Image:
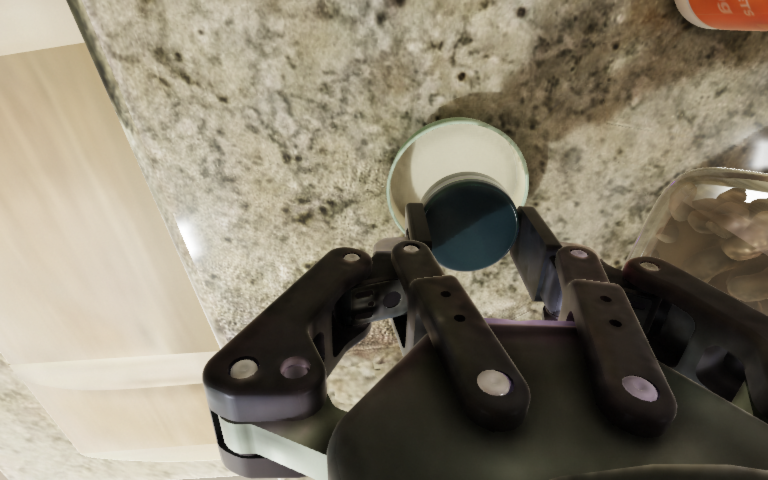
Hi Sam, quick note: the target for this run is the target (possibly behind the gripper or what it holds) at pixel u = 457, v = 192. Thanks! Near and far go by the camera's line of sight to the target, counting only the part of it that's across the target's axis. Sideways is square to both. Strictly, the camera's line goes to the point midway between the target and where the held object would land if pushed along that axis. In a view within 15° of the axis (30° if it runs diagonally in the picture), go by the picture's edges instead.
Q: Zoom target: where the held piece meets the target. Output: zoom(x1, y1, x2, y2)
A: zoom(310, 0, 570, 260)
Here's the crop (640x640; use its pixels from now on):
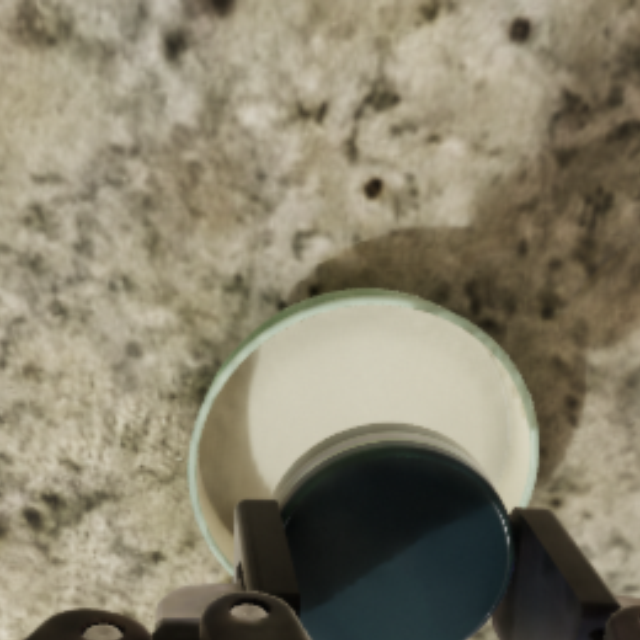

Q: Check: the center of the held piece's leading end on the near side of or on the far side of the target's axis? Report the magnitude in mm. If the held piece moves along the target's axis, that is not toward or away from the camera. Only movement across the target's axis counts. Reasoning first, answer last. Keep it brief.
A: Leading end at (379, 533), target at (361, 473)
Gap along the axis ≈ 39.9 mm
Pushed straight in, it lands at (352, 451)
Its miss has a component of 24.3 px to the near side
Scale that way ≈ 4.43 px/mm
Offset = 24.3 / 4.43 = 5.5 mm
Final answer: near side, 5.5 mm
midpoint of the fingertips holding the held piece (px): (381, 554)
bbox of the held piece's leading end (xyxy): [262, 421, 498, 633]
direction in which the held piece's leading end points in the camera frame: [0.05, -0.47, 0.88]
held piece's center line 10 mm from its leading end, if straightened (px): (388, 559)
